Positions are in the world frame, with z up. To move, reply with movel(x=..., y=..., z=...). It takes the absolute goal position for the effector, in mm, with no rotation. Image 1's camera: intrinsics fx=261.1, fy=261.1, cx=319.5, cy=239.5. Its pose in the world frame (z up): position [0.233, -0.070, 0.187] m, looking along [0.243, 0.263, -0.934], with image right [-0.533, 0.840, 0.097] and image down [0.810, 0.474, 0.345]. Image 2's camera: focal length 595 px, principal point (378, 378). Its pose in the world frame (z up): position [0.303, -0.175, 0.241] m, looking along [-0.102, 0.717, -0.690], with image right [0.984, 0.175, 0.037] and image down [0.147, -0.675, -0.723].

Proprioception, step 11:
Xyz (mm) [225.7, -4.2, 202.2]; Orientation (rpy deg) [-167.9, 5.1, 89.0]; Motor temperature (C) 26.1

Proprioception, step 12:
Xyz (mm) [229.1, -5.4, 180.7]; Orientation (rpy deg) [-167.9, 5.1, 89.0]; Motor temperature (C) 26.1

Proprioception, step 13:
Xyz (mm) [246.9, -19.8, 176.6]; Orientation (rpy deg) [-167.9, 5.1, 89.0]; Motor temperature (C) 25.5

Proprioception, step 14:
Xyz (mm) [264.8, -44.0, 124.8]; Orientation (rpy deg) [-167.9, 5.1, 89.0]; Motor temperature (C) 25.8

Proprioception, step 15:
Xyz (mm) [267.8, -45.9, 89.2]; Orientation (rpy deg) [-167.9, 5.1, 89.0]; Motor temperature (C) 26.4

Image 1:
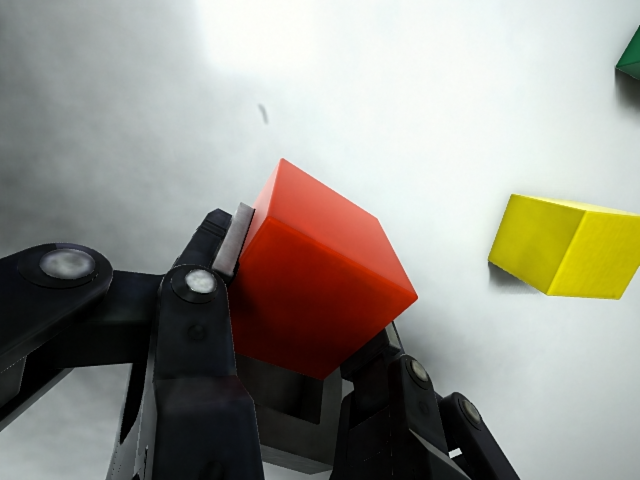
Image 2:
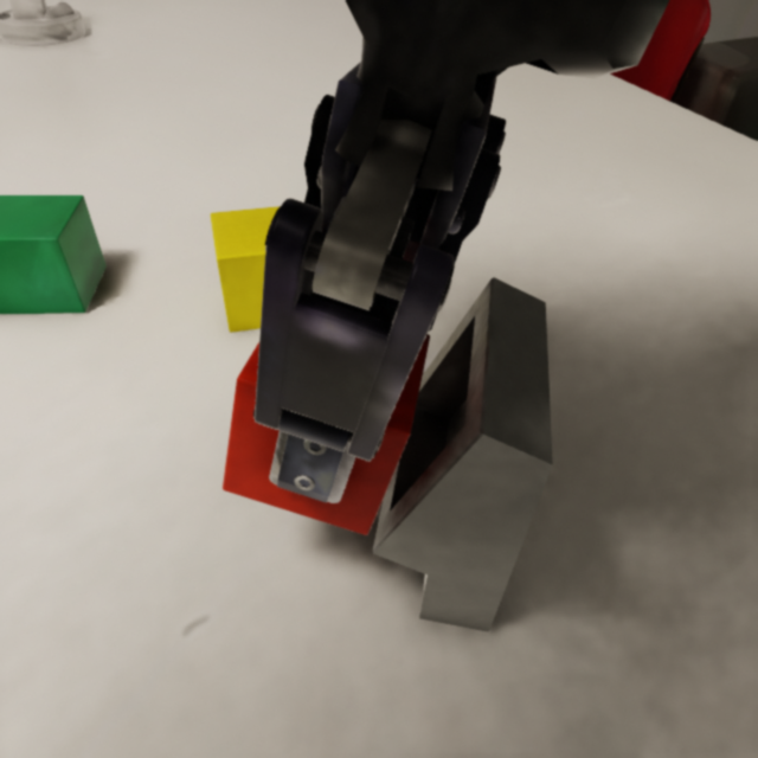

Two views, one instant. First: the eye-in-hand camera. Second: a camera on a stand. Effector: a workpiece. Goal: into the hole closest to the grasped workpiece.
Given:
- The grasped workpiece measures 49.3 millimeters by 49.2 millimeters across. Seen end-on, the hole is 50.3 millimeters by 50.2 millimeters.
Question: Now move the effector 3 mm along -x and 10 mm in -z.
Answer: movel(x=264.8, y=-45.9, z=79.2)

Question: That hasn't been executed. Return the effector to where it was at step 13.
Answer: movel(x=246.9, y=-19.8, z=176.6)

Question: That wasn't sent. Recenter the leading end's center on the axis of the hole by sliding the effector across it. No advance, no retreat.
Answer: movel(x=270.4, y=-37.9, z=95.7)
